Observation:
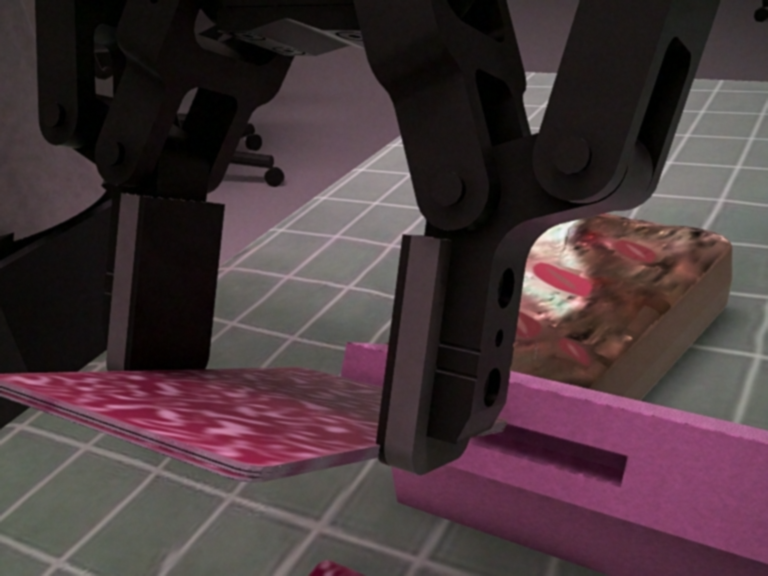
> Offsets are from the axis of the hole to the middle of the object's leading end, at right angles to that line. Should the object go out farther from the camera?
No

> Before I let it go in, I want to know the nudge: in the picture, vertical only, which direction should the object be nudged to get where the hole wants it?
Down
